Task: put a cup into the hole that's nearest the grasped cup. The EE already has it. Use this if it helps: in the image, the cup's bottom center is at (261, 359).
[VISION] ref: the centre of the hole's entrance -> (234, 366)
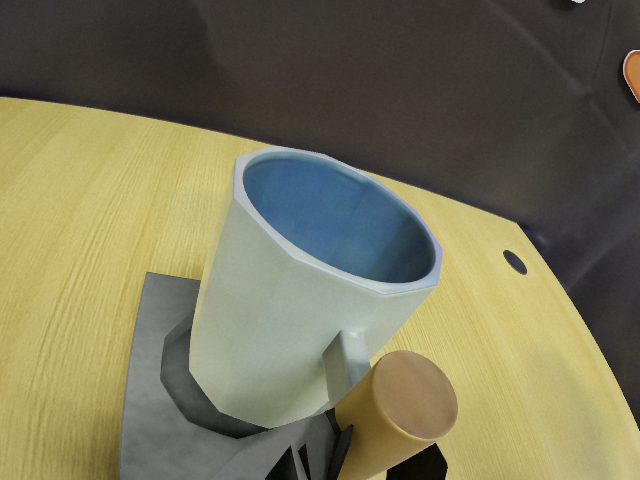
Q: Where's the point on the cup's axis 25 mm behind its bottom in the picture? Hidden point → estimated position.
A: (275, 333)
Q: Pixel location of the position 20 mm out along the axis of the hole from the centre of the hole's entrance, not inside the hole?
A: (240, 350)
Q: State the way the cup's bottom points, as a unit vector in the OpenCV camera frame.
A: [-0.40, 0.75, 0.53]
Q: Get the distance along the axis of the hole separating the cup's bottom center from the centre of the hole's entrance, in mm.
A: 14
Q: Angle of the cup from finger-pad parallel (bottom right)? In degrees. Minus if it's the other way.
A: 0
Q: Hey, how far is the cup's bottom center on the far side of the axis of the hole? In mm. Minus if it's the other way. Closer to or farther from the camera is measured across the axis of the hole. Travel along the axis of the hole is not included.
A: 4
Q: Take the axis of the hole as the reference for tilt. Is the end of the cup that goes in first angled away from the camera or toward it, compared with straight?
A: toward
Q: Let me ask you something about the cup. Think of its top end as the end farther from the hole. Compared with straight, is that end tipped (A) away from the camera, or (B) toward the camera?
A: A
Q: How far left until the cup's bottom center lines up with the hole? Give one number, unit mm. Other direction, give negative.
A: 12
